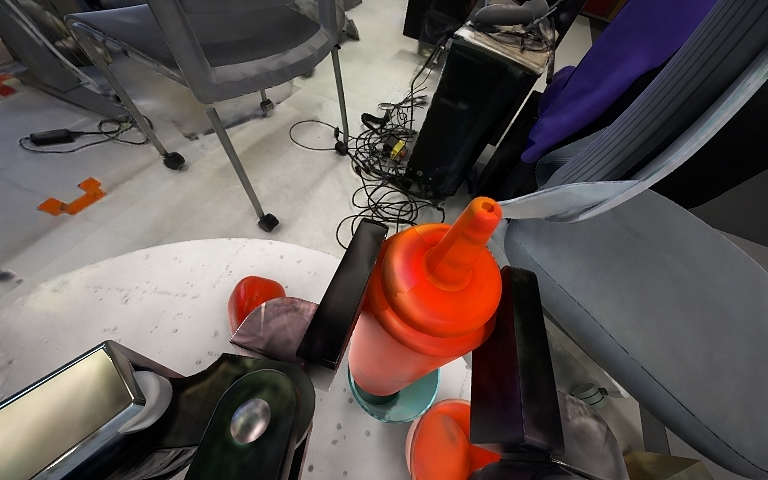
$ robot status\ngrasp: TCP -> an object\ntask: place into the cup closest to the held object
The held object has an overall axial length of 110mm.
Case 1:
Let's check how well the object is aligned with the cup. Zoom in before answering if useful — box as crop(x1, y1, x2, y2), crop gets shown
crop(280, 230, 510, 460)
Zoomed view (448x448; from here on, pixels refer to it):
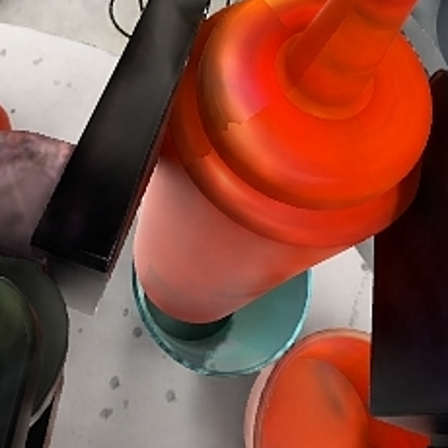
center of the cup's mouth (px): (224, 267)
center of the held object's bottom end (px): (198, 247)
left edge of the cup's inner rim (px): (136, 265)
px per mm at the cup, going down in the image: 4.2
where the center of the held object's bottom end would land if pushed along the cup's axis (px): (196, 249)
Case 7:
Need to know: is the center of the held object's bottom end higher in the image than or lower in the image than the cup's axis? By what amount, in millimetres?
4.3 mm higher
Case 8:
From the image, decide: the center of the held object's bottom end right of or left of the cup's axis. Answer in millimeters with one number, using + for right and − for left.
-7.3
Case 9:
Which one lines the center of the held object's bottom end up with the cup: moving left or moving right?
right
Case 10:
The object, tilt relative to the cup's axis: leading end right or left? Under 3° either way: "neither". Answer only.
neither
